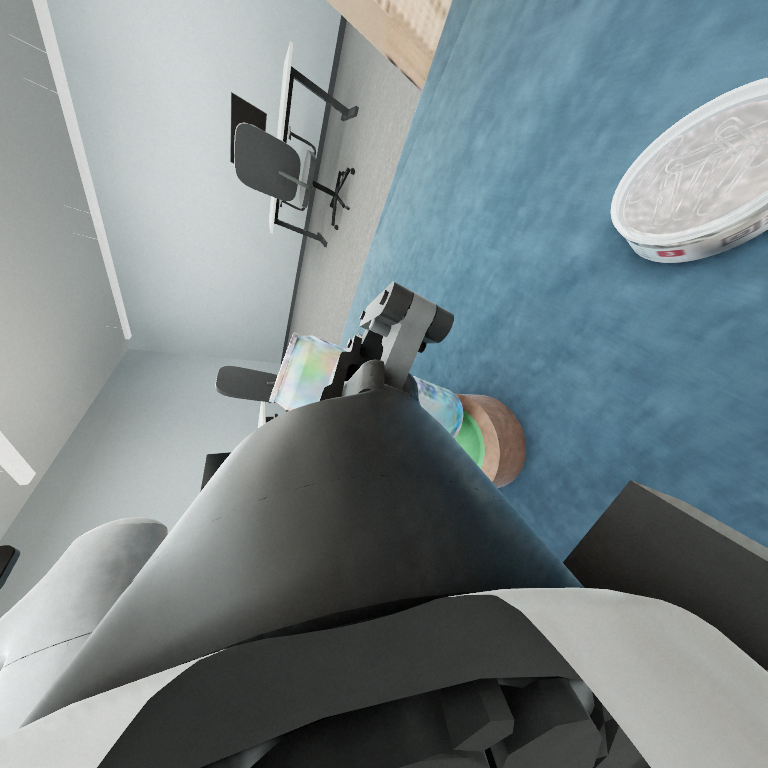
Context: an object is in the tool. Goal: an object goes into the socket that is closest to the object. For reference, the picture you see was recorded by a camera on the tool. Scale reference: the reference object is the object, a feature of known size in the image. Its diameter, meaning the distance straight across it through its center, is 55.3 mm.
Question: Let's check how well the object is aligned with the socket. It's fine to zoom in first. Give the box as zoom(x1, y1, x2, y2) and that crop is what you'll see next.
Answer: zoom(230, 220, 580, 570)
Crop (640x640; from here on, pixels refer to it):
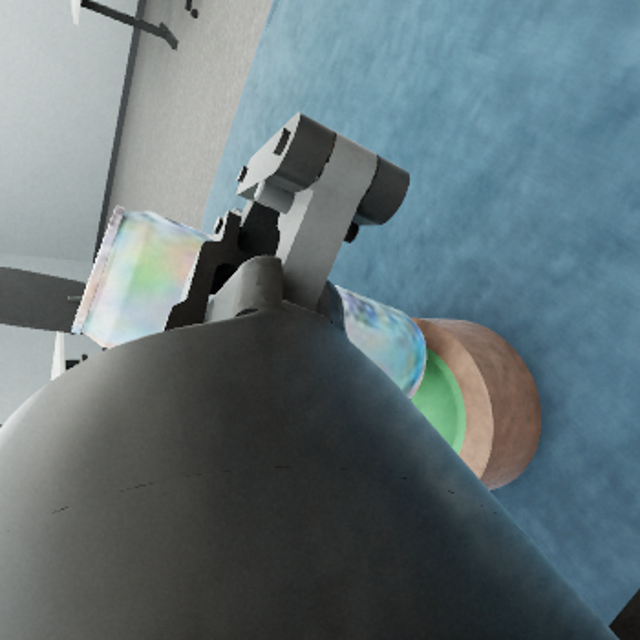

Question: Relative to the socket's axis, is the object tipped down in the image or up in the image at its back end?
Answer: Up

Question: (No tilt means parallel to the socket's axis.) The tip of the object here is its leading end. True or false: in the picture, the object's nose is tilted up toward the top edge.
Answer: False

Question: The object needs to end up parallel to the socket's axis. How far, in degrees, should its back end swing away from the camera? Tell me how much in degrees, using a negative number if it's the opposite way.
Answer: -3

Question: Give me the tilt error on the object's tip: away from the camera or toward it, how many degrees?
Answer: Toward the camera, 3°
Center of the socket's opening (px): (405, 407)
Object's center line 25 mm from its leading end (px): (351, 351)
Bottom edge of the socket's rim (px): (414, 469)
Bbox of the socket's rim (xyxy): [364, 348, 457, 469]
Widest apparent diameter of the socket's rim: 123 px
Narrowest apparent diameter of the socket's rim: 90 px
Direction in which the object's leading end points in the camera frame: [0.86, 0.31, 0.40]
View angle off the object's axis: 50°
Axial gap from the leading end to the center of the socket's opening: 8.3 mm
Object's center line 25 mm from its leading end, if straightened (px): (353, 365)
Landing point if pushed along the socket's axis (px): (400, 363)
